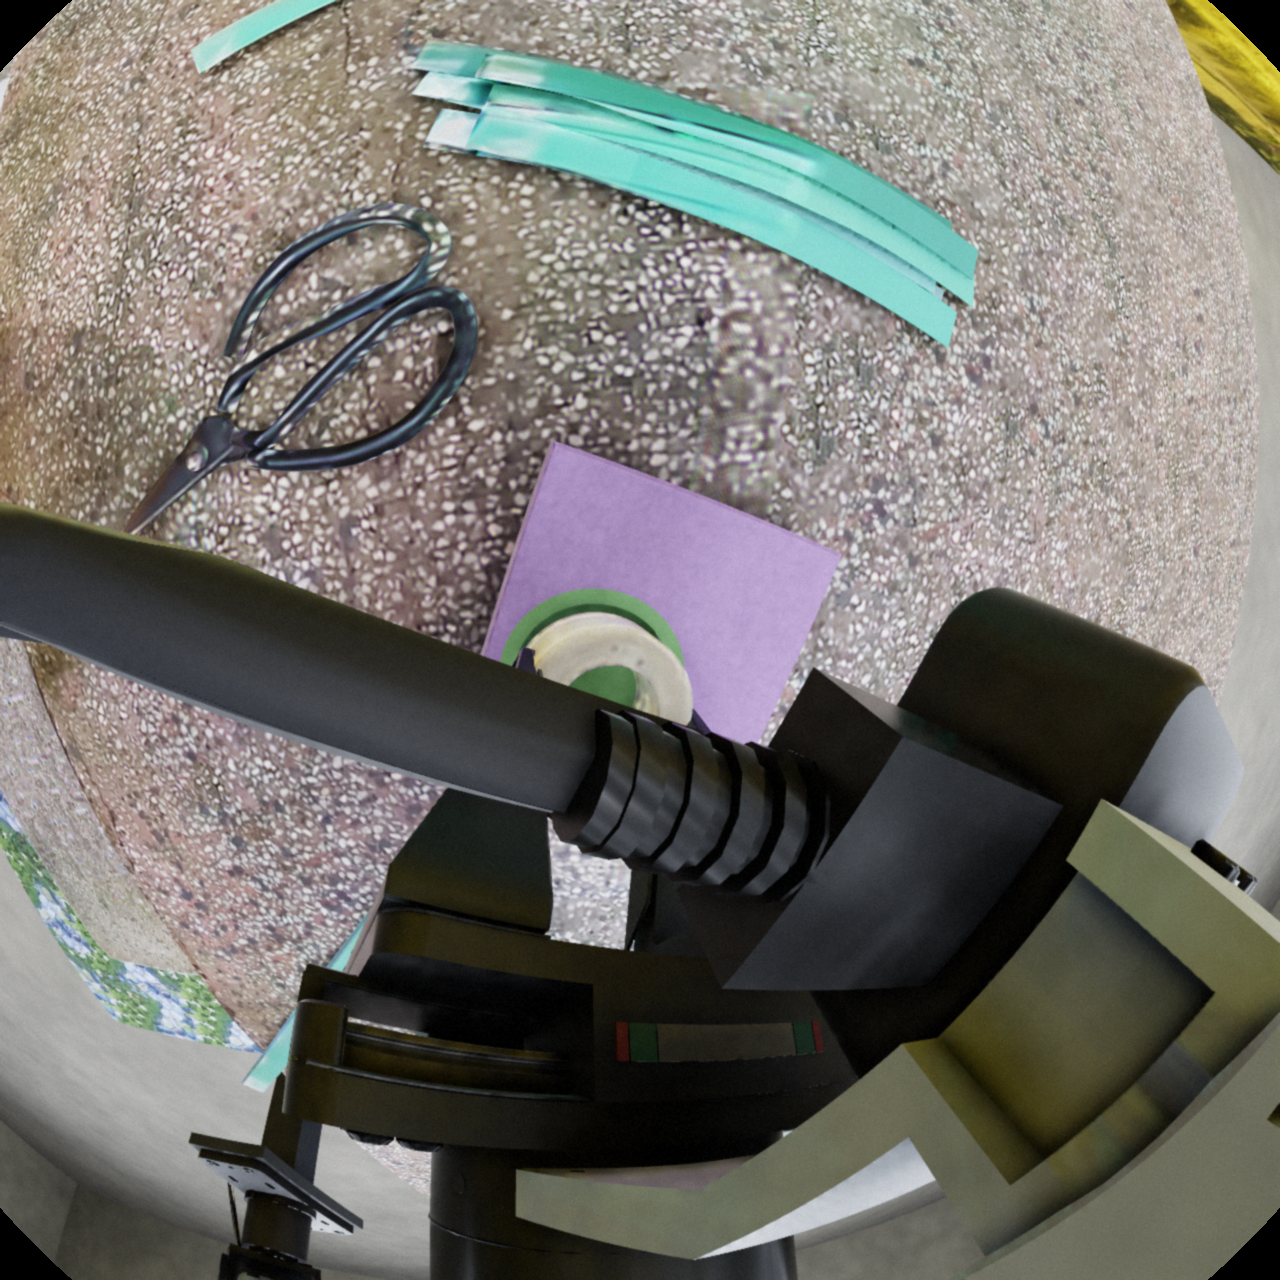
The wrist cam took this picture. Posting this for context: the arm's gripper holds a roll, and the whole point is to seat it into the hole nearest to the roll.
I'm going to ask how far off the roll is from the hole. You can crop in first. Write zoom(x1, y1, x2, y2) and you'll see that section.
zoom(470, 530, 760, 820)
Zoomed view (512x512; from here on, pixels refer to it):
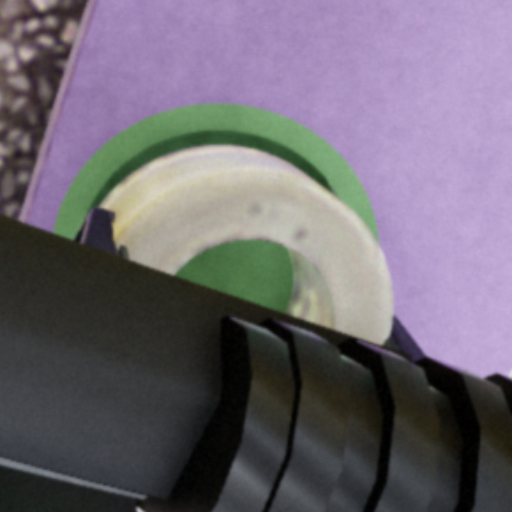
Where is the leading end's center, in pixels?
(214, 283)
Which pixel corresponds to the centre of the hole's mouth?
(217, 264)
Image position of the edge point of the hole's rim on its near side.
(183, 132)
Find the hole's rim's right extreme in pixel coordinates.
(352, 227)
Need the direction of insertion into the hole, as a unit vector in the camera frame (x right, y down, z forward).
[-0.18, -0.32, 0.93]
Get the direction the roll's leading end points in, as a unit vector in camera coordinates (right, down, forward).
[-0.30, -0.25, 0.92]
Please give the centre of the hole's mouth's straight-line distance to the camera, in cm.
16.6 cm
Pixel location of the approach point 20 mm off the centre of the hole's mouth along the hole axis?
(232, 318)
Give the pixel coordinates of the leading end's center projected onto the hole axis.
(227, 300)
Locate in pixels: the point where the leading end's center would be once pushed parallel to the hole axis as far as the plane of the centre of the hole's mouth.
(205, 248)
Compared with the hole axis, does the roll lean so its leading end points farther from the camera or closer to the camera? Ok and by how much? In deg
farther, 2°
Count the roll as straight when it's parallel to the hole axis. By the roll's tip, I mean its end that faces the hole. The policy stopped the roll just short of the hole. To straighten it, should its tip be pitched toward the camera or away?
Its tip should be pitched toward the camera.
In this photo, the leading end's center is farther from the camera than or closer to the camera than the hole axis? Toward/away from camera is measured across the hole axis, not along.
closer
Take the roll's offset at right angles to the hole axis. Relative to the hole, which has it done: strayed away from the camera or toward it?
toward
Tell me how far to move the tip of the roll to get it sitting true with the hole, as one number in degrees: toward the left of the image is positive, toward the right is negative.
-8°
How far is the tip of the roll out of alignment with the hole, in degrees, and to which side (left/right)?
8 degrees, left
